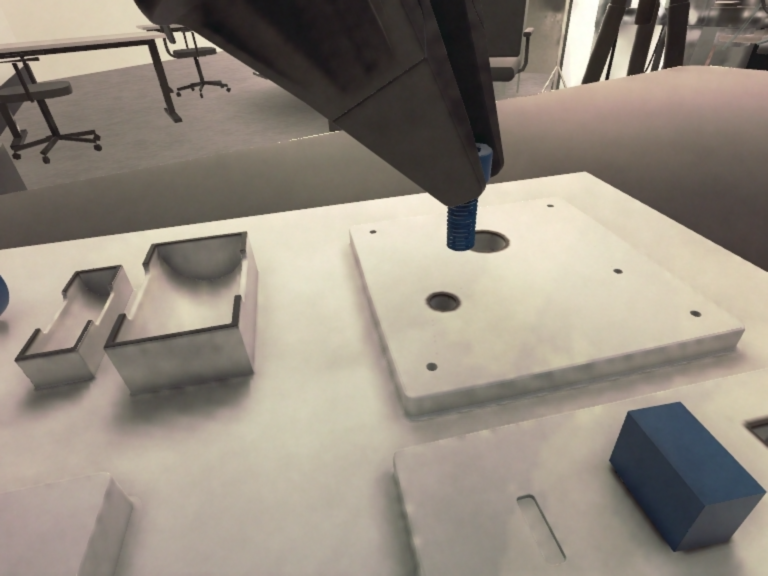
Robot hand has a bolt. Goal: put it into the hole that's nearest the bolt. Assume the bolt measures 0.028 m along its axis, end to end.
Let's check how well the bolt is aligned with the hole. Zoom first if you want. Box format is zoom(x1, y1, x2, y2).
zoom(340, 170, 580, 410)
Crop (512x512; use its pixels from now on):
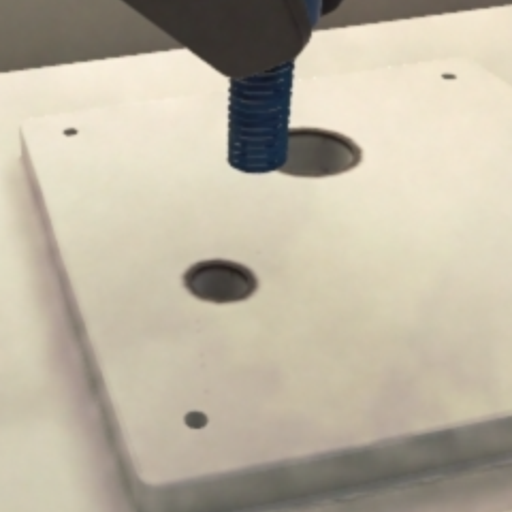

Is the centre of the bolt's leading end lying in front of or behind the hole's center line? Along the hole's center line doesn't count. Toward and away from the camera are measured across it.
In front

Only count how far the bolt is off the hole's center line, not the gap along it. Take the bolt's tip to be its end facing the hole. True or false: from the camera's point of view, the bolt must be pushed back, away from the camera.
True

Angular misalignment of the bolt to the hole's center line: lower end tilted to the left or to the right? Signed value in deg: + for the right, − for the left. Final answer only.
-1

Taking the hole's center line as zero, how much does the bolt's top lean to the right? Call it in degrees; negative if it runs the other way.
1

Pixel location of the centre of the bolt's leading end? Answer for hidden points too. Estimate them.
(256, 161)

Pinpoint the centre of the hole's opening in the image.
(219, 280)

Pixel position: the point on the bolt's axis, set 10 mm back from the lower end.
(261, 94)

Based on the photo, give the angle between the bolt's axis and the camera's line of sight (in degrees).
60

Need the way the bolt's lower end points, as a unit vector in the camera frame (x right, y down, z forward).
[0.04, 0.82, 0.58]

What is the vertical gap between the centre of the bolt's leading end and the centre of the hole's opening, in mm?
30.1

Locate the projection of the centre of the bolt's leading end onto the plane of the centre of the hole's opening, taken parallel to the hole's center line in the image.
(247, 332)

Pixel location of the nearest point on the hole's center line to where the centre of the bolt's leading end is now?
(224, 117)

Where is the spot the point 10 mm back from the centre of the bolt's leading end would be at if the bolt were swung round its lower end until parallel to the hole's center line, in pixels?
(260, 93)
